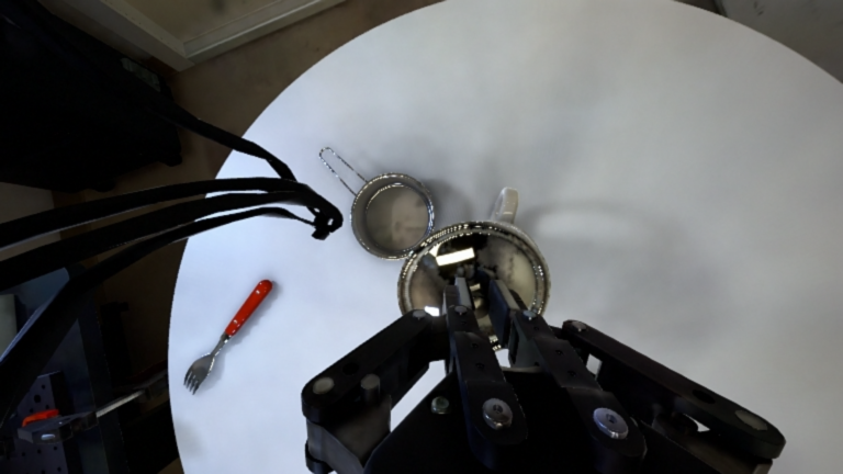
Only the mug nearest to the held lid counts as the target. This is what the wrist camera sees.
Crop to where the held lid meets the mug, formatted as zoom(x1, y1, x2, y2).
zoom(380, 180, 600, 400)
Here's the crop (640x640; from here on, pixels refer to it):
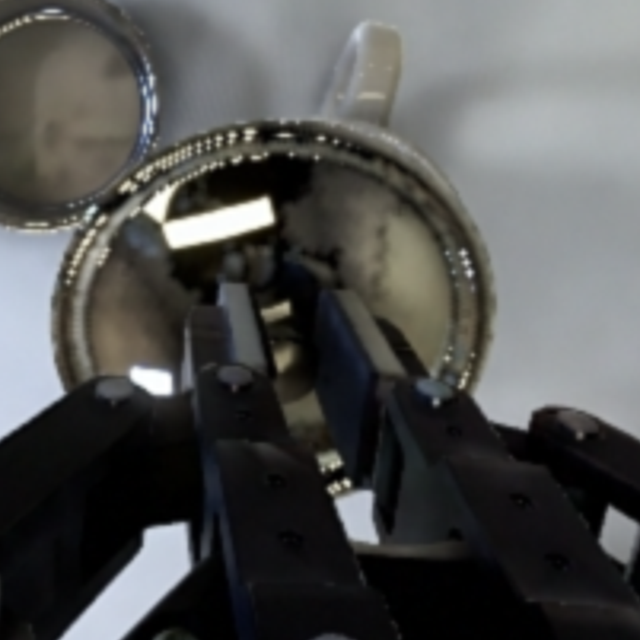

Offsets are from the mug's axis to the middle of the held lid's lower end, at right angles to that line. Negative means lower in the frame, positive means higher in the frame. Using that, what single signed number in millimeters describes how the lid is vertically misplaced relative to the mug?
-10 mm

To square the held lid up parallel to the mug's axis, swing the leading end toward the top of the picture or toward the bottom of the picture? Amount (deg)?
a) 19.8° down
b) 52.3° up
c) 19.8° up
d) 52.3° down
a

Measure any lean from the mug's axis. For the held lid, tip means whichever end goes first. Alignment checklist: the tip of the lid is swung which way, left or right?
left

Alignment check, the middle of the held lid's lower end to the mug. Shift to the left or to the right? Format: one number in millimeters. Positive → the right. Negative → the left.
18
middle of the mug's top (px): [325, 259]
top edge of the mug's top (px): [324, 115]
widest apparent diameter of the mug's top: 298 px
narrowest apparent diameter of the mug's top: 285 px
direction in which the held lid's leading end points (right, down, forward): [0.03, -0.32, 0.95]

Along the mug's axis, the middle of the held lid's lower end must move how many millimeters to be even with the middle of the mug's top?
Unclear when looking along the axis: roughly 32 to 57 mm. A side view would help.
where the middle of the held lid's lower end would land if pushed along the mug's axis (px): [259, 295]
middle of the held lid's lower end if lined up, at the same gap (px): [351, 281]
